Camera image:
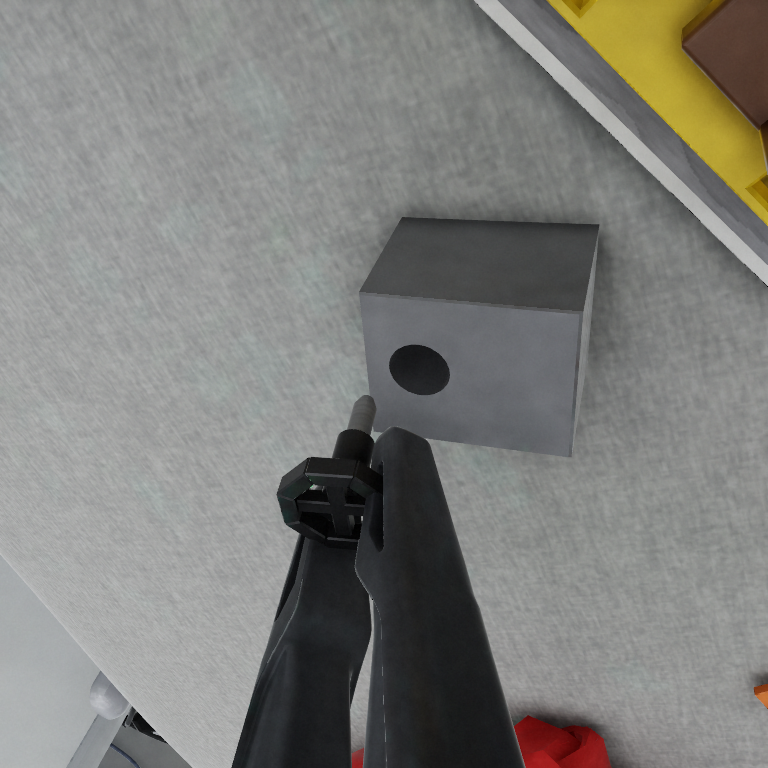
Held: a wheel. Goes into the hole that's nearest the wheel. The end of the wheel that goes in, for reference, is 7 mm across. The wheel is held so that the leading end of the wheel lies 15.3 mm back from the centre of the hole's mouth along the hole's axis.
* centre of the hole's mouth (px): (419, 370)
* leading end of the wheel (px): (367, 399)
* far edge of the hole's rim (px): (409, 391)
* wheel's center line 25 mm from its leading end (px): (340, 501)
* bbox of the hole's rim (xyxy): [389, 344, 449, 395]
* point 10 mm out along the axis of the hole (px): (406, 400)
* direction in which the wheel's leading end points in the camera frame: [0.17, -0.68, 0.71]
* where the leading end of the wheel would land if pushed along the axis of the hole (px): (389, 353)
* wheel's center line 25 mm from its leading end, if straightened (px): (324, 489)
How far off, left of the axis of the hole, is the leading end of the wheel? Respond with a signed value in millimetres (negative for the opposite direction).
+7.1
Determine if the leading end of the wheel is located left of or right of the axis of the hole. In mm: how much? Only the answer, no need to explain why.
left, 7.1 mm
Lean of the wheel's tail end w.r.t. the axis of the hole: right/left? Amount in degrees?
right, 7.6 degrees
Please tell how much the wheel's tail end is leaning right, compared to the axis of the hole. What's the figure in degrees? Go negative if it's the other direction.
+7.6
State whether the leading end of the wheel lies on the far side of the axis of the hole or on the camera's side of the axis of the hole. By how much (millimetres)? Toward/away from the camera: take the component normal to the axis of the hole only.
camera's side, 0.9 mm
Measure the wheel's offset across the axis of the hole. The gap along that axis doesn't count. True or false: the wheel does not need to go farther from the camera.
False
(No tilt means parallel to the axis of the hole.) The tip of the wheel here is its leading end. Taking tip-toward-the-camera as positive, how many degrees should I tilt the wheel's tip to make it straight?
-3.3 degrees
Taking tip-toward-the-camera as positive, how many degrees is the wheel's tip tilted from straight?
3.3 degrees
